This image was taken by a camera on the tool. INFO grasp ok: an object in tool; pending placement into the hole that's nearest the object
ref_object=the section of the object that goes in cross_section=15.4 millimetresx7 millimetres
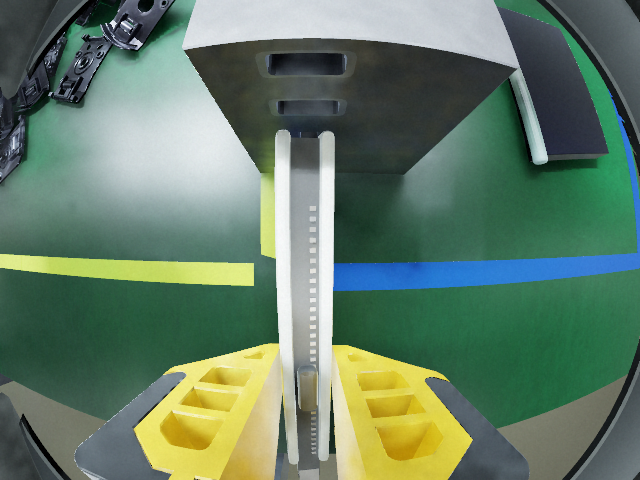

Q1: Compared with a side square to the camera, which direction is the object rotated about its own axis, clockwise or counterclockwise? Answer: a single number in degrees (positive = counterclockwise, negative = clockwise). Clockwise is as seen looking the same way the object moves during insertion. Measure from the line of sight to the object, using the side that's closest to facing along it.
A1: -7
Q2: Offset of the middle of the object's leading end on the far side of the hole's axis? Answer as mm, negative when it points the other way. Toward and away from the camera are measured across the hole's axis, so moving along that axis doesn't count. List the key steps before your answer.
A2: Leading end at [304, 131], hole at [307, 107]
Gap along the axis ≈ 4.8 mm
Pushed straight in, it lands at [304, 115]
Its miss has a component of 8.4 px to the far side
Scale that way ≈ 1.74 px/mm
Offset = 8.4 / 1.74 = 4.8 mm
So: 4.8
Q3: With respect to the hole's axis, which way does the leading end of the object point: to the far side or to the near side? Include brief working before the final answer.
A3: If it were straight, the object would be seen about 66° from end-on
It's seen about 79° from end-on
Its tail end leans 79 - 66 = 13° to the far side, so its leading end points to the near side
So: near side
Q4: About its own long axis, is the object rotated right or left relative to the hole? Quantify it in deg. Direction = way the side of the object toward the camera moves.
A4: right, 9°
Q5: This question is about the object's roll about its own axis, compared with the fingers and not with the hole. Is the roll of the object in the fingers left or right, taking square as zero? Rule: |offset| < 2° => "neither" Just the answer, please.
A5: right
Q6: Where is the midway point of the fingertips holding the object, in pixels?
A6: [305, 356]
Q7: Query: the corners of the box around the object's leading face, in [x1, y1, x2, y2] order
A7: [275, 128, 335, 134]
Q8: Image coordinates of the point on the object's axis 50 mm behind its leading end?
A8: [304, 311]
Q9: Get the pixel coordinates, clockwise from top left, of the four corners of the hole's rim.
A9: [274, 100], [340, 100], [337, 114], [278, 114]
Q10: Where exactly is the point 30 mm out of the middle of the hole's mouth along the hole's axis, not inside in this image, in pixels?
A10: [306, 223]
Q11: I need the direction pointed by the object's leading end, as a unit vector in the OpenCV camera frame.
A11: [0.00, -0.99, -0.17]
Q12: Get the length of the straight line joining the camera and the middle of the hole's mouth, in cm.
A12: 7.8 cm
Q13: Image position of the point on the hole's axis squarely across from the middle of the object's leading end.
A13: [307, 123]
